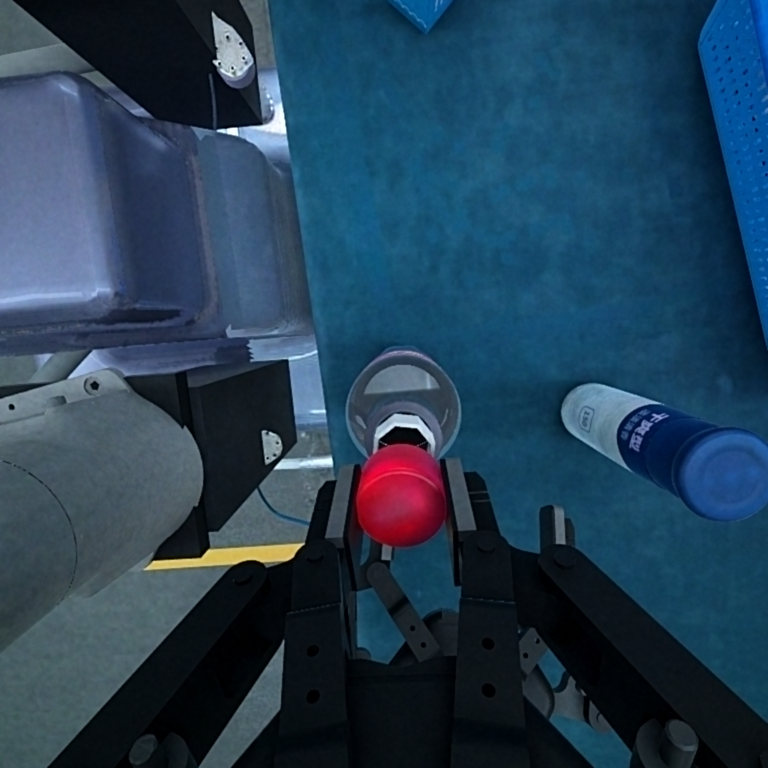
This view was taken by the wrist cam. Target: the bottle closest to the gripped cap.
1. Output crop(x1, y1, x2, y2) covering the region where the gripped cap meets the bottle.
crop(310, 400, 500, 590)
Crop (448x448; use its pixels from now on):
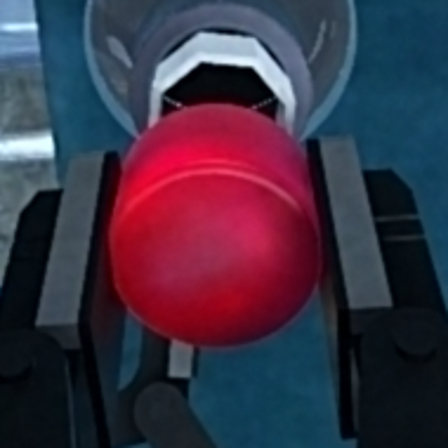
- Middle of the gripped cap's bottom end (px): (216, 193)
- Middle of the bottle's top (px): (220, 124)
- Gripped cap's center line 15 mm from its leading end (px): (214, 244)
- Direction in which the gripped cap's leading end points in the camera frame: [0.05, -0.26, 0.96]
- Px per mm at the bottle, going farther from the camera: 6.1
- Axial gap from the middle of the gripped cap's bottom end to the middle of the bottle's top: 7 mm
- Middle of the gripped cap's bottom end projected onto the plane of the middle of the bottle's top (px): (216, 179)
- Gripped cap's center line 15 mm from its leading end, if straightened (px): (216, 230)
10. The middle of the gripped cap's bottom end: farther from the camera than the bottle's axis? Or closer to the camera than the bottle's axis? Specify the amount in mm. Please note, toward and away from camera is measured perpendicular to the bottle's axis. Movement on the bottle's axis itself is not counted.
Farther, 9 mm
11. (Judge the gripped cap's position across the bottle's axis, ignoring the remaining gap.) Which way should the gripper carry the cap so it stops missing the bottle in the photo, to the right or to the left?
It should carry it to the right.
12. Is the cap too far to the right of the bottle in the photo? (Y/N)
N
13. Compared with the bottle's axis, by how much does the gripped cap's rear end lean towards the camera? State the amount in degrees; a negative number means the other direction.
-7.7
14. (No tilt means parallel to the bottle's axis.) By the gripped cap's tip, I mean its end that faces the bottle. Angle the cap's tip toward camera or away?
away
